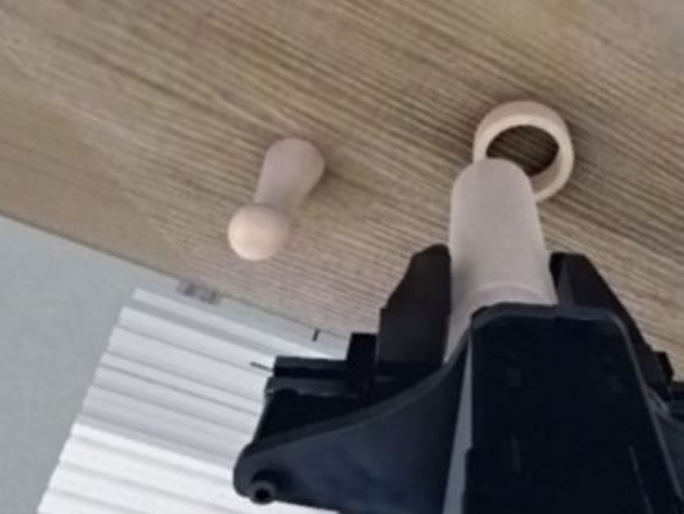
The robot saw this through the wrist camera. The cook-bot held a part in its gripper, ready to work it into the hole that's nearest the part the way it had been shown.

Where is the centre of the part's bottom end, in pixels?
[492, 195]
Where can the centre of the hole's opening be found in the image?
[523, 161]
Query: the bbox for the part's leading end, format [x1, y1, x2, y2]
[451, 157, 532, 232]
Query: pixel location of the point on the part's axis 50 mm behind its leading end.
[497, 261]
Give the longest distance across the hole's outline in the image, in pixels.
78 px
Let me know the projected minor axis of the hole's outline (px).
69 px
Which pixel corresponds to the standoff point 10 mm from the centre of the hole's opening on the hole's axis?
[524, 172]
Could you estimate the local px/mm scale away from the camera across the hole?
2.2
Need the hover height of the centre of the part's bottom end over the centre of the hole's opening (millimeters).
30.1 mm
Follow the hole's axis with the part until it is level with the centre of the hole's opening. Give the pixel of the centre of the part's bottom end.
[491, 157]
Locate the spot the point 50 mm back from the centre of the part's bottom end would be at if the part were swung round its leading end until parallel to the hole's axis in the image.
[493, 281]
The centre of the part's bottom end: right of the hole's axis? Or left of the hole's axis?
Left
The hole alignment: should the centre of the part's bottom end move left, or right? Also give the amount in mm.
Right, 12.8 mm
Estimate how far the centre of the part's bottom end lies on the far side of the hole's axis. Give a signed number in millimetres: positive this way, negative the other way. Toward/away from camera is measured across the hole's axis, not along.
-2.4
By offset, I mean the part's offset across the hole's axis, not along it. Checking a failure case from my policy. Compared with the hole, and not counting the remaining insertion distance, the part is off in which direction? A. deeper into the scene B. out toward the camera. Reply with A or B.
B
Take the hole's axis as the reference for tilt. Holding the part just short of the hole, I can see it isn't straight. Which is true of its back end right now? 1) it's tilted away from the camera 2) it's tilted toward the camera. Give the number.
2
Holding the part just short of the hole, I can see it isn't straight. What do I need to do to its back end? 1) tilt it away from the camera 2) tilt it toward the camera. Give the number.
1
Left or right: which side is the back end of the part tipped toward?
Right
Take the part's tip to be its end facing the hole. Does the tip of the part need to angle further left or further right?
Further right
